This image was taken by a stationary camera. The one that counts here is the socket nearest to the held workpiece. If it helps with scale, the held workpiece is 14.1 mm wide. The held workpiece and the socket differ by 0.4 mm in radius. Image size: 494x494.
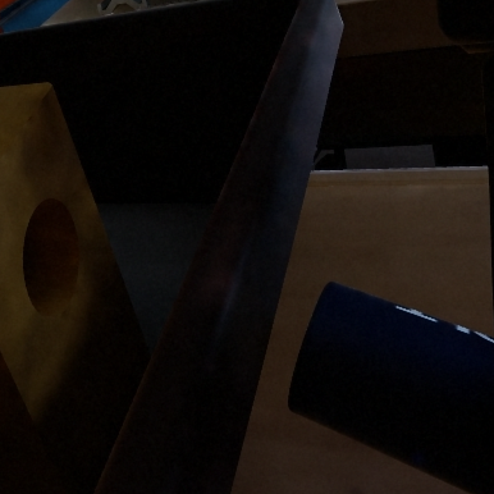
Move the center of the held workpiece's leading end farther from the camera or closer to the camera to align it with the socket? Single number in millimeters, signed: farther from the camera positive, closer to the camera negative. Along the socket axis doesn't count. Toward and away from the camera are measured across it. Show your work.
Leading end at [308, 344], socket at [52, 257]
Gap along the axis ≈ 28.8 mm
Pushed straight in, it lands at [60, 317]
Its miss has a component of 9.7 px farther from the camera
Scale that way ≈ 3.71 px/mm
Offset = 9.7 / 3.71 = 2.6 mm
=> -2.6

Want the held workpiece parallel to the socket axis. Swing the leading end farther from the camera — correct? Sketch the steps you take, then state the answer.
If it were straight, the held workpiece would be seen about 79° from end-on
It's seen about 85° from end-on
Its back end leans 85 - 79 = 6° farther from the camera, so its leading end points closer to the camera
=> Yes

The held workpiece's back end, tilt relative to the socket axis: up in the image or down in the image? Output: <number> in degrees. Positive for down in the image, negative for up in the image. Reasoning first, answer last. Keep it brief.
Leading end at [308, 344]
10 mm back along its center line: [419, 389]
If it were straight, that would be at [422, 356]
The difference has a component of 33.9 px down in the image
At about 11.01 px/mm, that's 33.9 / 11.01 = 3.1 mm
Its back end leans asin(3.1 / 10) = 18° that way, so its leading end points up in the image
=> 18

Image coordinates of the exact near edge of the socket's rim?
[22, 253]

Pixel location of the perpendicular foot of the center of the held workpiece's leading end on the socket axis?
[299, 271]
